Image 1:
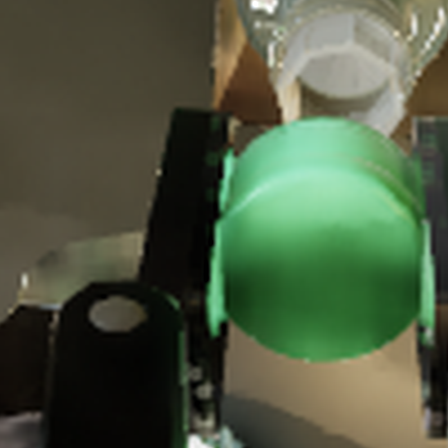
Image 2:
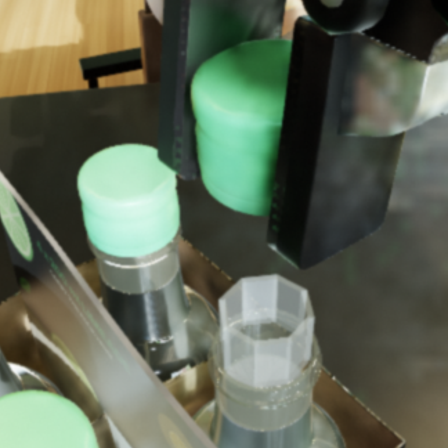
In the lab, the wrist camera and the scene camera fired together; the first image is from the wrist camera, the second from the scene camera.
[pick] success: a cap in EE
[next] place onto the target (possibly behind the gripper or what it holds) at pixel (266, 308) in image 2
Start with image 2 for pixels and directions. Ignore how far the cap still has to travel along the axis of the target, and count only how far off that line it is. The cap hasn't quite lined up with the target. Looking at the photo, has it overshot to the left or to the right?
It has overshot to the right.

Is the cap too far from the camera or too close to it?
Too close to the camera, by 1.1 mm.

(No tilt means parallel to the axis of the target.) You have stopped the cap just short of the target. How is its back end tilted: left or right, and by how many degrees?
Left, 3°
